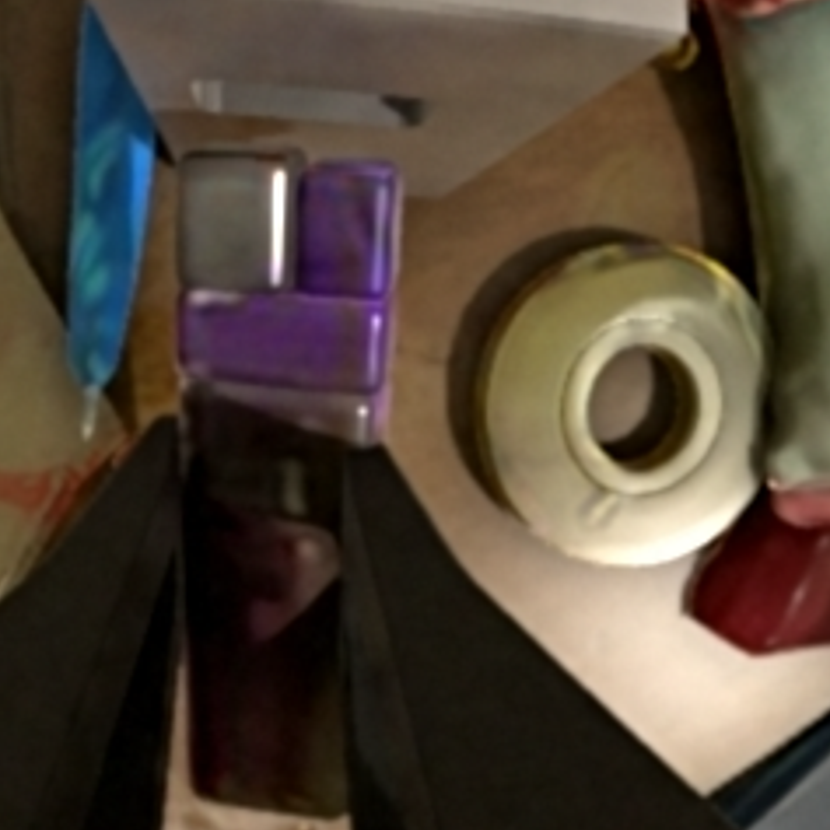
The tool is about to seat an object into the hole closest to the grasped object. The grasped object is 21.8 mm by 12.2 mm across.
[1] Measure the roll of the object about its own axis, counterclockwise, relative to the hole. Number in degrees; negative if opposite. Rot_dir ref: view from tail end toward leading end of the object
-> 12
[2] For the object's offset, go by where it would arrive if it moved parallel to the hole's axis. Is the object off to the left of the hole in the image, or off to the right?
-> It's off to the left.
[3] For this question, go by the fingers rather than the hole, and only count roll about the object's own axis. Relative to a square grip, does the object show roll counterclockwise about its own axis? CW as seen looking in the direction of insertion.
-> Yes
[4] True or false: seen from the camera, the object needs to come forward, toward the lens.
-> False
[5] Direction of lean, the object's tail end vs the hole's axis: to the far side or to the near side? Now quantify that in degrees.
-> Far side, 15°
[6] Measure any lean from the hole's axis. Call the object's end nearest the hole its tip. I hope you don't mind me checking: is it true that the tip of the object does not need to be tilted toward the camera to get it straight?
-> Yes
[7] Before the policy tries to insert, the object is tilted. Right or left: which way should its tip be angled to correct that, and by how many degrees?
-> Right, 3 degrees
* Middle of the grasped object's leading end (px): x=289, y=149
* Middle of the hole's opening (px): x=312, y=105
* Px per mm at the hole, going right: 9.3
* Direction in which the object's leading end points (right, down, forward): [0.03, -0.99, -0.17]
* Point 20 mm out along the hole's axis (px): x=298, y=292
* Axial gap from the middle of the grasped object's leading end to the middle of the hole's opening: 6 mm
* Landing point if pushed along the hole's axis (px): x=293, y=92
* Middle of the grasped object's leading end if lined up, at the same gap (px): x=308, y=159
